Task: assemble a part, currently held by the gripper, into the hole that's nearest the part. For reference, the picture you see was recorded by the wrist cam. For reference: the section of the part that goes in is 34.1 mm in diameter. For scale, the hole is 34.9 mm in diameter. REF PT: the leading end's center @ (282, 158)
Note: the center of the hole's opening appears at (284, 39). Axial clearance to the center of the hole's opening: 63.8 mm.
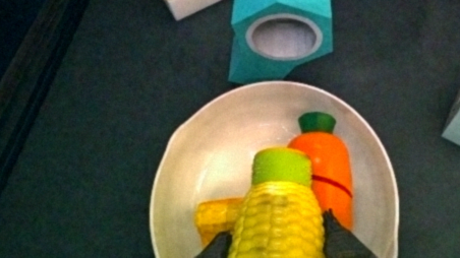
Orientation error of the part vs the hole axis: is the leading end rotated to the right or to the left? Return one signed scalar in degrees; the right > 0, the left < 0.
1
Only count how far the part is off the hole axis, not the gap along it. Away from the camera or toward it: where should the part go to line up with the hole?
Toward it
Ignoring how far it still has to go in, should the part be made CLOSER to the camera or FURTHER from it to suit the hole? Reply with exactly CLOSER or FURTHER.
CLOSER
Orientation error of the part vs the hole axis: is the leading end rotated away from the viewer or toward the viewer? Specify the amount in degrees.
away, 2°
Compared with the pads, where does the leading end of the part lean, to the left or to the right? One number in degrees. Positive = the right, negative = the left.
6
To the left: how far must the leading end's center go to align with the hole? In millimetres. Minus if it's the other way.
-0.3
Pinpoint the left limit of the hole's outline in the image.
(251, 38)
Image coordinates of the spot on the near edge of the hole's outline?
(284, 17)
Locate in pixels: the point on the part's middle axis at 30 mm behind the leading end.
(279, 234)
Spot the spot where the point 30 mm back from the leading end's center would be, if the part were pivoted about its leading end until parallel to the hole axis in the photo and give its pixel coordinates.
(281, 235)
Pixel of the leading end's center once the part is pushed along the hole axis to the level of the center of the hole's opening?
(283, 41)
